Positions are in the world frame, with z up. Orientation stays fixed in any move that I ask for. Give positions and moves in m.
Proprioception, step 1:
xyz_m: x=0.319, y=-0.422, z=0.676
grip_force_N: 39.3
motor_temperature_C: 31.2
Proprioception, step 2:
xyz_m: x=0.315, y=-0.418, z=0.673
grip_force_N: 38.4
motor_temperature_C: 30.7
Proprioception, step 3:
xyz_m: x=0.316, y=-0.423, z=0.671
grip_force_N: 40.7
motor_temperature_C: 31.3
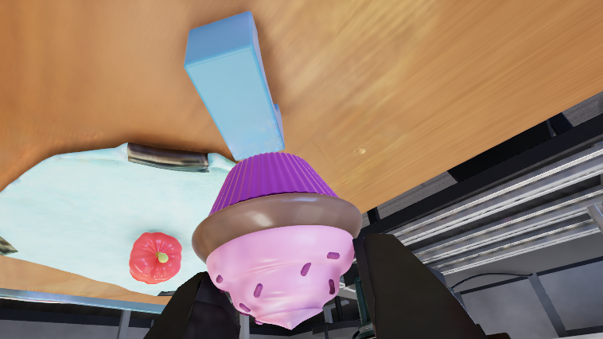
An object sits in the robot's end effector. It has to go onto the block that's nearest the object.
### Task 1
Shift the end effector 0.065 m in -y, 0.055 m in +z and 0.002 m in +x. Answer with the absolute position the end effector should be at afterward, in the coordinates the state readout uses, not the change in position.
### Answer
x=0.318, y=-0.488, z=0.726

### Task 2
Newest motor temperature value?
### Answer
31.3 C
